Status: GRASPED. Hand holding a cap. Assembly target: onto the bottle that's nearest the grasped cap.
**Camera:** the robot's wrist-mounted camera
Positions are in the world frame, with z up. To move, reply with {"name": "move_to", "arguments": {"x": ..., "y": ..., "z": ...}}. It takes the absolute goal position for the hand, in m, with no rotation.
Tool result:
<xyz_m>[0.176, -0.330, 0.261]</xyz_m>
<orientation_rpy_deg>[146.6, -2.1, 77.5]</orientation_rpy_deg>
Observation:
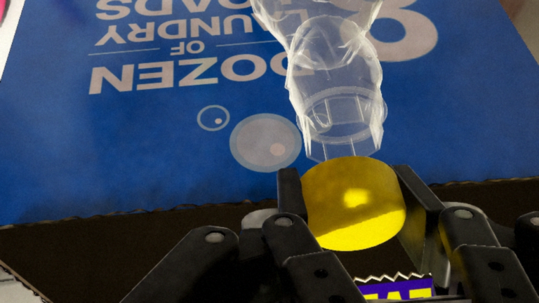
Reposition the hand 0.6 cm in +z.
{"name": "move_to", "arguments": {"x": 0.176, "y": -0.330, "z": 0.267}}

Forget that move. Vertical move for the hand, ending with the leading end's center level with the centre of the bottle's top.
{"name": "move_to", "arguments": {"x": 0.176, "y": -0.330, "z": 0.240}}
